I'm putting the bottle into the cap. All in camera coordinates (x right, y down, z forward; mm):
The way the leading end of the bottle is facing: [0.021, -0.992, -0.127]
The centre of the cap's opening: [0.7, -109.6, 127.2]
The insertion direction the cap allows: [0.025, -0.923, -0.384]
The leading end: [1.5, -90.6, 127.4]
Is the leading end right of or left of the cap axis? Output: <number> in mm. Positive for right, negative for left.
+1.3
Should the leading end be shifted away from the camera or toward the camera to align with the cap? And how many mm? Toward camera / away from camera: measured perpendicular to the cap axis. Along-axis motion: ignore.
away, 7.1 mm
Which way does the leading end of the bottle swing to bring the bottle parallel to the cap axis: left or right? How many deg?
0°
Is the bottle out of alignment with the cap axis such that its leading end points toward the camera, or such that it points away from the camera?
away
